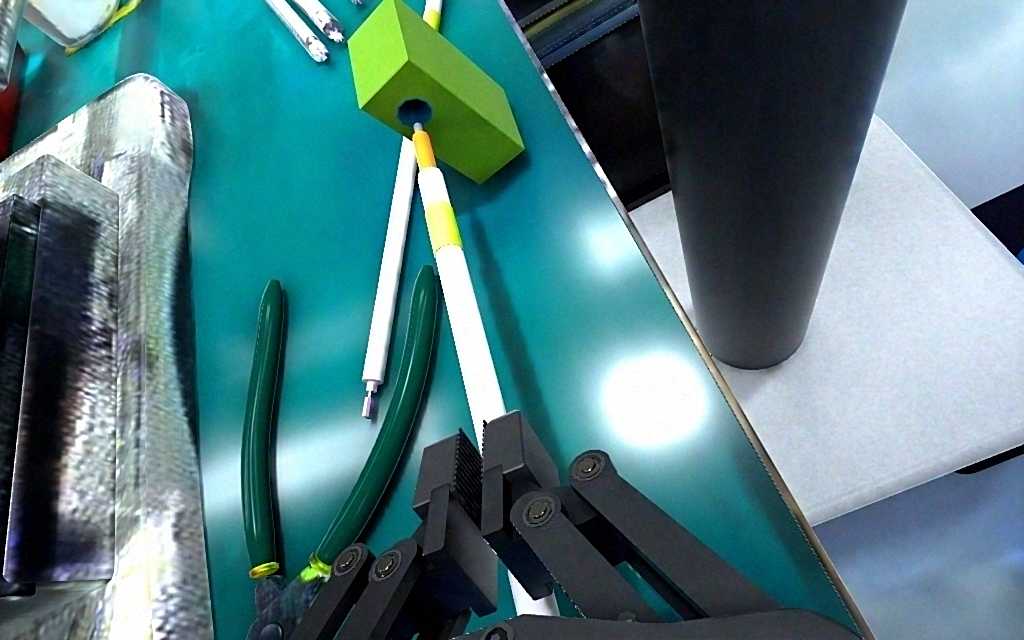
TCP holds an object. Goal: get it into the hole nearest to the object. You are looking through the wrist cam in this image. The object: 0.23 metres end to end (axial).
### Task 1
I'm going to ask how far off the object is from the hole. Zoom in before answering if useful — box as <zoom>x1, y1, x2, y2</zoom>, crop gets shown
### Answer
<zoom>340, 80, 470, 210</zoom>
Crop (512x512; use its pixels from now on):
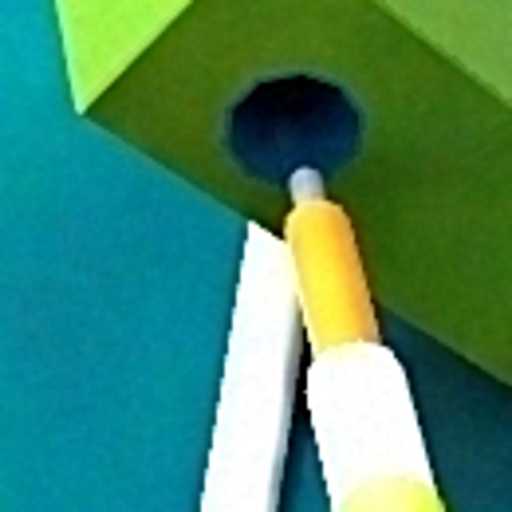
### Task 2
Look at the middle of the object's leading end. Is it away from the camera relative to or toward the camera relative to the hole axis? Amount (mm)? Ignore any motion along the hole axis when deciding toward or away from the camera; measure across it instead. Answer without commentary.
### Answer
away, 3.8 mm
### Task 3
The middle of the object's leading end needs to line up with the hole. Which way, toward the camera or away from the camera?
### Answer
toward
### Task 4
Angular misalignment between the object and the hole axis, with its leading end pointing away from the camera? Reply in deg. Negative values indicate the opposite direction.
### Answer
6
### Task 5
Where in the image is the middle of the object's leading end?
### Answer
(305,178)
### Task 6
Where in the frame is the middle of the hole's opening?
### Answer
(294,130)
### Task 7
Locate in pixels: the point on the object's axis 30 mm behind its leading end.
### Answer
(365,421)
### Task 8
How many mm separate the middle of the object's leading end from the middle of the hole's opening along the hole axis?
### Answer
1.5 mm
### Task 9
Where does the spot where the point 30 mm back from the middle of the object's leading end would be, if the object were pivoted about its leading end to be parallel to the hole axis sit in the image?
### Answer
(370,447)
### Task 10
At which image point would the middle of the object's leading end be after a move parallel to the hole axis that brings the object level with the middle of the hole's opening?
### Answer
(302,166)
